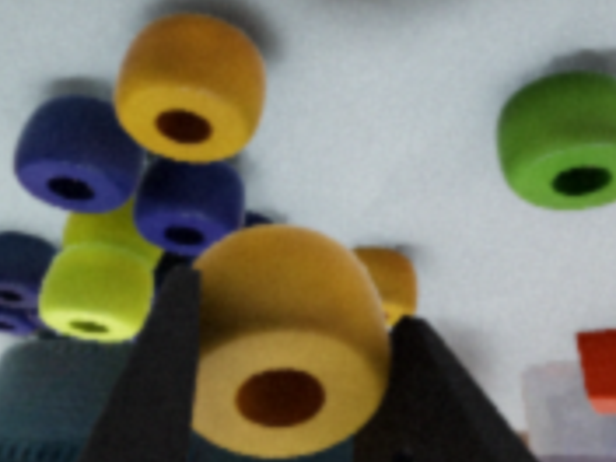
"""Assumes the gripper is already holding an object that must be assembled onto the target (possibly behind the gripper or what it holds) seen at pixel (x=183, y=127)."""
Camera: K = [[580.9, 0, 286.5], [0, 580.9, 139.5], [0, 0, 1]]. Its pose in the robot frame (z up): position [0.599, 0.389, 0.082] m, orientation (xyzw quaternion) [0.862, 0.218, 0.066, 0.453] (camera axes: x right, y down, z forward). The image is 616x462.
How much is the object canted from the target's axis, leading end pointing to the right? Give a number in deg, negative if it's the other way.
-3

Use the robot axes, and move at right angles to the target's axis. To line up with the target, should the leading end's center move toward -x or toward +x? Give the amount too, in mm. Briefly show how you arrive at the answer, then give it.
Move to the right ≈ -19.2 mm, along [0.96, 0.28, 0.00]
Move away from the viewer ≈ 8.1 mm, along [0.28, -0.96, 0.00]
x: -19.2 × 0.96 + 8.1 × 0.28 = -16.2 mm
Final answer: 16.2 mm -x

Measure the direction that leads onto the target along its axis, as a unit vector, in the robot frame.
[0.00, 0.00, -1.00]

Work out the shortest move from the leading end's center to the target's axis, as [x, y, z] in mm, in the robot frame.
[-16.2, -13.2, 0.0]

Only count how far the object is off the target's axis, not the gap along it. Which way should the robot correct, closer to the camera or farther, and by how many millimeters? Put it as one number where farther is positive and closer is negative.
+8.1 mm

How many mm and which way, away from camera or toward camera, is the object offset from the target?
8.1 mm toward the camera.

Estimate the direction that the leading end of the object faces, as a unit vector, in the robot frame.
[0.07, -0.43, -0.90]

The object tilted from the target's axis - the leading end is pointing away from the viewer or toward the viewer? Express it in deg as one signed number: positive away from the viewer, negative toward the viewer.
26

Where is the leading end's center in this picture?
(276, 288)

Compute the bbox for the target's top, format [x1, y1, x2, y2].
[115, 82, 250, 165]

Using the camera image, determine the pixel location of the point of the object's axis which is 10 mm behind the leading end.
(278, 342)

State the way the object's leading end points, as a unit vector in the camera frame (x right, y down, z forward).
[-0.05, -0.49, 0.87]

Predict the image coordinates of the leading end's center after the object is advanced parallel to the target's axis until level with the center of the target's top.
(292, 119)
